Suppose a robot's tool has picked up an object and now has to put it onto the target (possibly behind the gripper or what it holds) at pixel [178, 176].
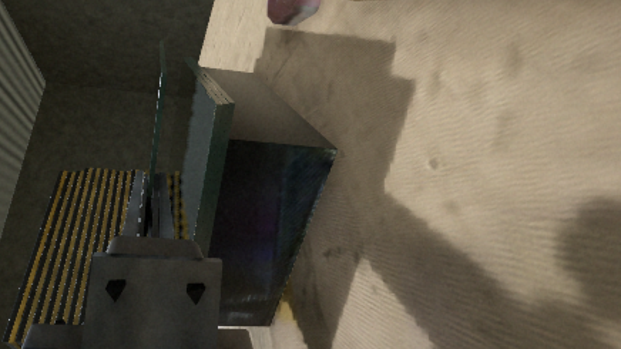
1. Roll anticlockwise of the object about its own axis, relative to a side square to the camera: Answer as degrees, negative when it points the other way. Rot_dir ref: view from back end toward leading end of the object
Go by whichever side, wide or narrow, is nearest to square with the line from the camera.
-27
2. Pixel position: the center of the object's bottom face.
(152, 151)
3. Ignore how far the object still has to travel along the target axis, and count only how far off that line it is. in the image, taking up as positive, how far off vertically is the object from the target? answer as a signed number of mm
+17.1 mm
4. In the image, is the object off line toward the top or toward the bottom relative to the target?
Toward the top
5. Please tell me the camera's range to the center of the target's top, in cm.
22.9 cm
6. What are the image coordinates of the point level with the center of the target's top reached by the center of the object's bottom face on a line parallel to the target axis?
(178, 153)
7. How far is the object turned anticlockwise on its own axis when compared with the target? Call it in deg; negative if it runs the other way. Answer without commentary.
-1
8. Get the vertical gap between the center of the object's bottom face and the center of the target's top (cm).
2.05 cm
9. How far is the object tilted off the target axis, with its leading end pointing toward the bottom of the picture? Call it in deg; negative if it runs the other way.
0
